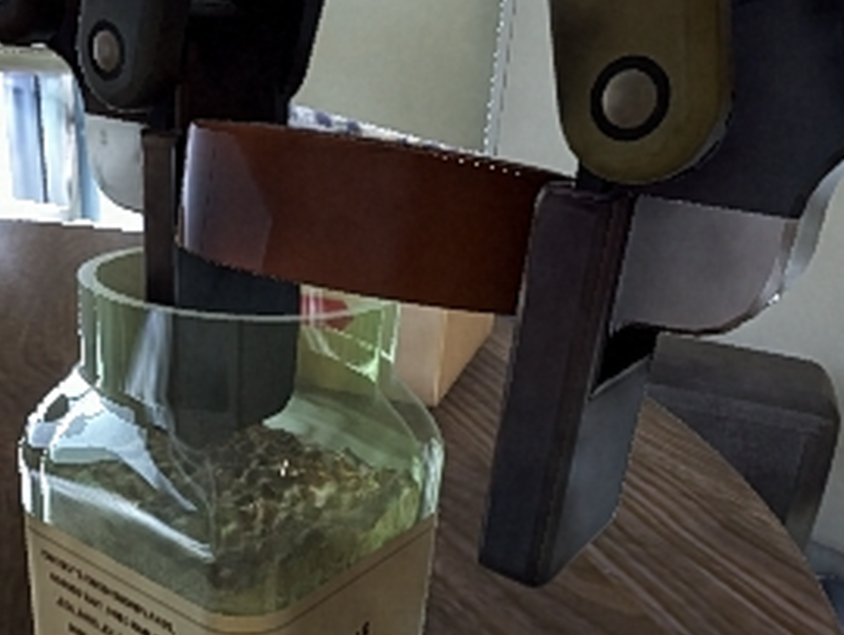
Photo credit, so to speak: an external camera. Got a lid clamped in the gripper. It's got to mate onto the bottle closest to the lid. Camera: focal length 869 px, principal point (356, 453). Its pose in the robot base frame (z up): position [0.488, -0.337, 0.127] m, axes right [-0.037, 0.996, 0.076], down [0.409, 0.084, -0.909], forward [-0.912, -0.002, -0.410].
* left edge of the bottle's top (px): (80, 264)
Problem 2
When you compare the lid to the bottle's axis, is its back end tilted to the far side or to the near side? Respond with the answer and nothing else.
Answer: far side
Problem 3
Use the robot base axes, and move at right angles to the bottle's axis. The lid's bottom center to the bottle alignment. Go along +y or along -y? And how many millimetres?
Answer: -y, 16.9 mm
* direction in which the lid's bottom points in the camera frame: [-0.15, 0.94, 0.30]
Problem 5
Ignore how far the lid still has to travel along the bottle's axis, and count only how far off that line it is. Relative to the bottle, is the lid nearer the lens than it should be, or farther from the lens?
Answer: Nearer
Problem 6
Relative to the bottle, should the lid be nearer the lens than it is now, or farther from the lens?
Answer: Farther
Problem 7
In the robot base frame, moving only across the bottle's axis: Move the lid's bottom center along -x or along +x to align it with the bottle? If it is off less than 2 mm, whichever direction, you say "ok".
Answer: -x
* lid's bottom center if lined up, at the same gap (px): (245, 241)
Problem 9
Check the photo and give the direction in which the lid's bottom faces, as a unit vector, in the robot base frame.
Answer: [0.11, -0.07, -0.99]
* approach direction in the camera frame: [-0.08, 0.91, 0.41]
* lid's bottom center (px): (386, 272)
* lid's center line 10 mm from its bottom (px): (401, 175)
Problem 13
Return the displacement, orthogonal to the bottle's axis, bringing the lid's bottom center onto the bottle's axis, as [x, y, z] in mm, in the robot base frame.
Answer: [-10.4, -16.9, 0.0]
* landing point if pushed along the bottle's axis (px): (382, 309)
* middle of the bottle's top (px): (244, 275)
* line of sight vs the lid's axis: 84 degrees
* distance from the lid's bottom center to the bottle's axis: 19.8 mm
